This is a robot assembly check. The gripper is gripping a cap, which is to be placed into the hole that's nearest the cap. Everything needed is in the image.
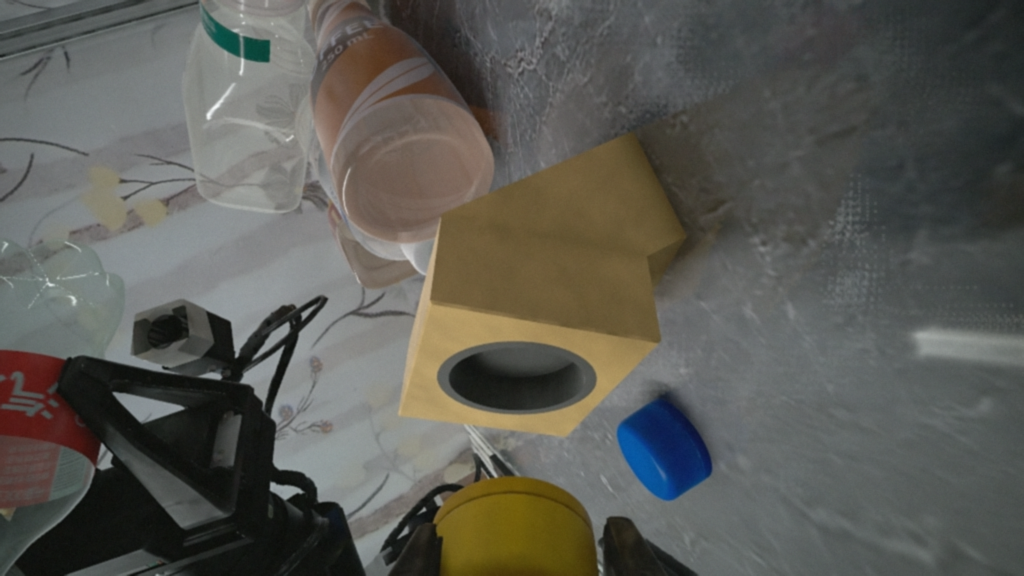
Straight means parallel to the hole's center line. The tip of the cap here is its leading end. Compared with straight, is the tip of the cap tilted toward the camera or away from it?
The tip is tilted 28° away from the camera.
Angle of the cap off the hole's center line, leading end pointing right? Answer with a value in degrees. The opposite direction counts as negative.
-1
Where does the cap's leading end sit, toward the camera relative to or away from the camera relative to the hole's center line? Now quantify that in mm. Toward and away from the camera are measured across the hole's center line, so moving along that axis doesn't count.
Toward, 9.7 mm
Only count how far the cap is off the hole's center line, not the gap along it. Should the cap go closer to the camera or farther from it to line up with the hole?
Farther
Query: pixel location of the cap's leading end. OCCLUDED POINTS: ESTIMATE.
(512, 535)
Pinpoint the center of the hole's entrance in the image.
(516, 382)
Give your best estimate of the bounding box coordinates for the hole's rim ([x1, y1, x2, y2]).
[449, 347, 584, 410]
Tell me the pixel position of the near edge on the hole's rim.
(517, 347)
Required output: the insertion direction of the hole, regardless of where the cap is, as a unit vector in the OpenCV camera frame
[0.02, -0.80, 0.60]
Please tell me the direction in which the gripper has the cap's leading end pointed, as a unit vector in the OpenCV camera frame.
[0.00, -0.43, 0.90]
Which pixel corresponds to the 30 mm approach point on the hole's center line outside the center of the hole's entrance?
(514, 511)
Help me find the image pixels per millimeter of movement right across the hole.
4.1
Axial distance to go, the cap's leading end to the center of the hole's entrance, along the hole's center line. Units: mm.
36.7 mm
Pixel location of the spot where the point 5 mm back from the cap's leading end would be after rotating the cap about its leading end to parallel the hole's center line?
(511, 564)
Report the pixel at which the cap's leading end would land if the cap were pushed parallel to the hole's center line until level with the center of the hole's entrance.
(515, 362)
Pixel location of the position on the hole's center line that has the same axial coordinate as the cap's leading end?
(514, 545)
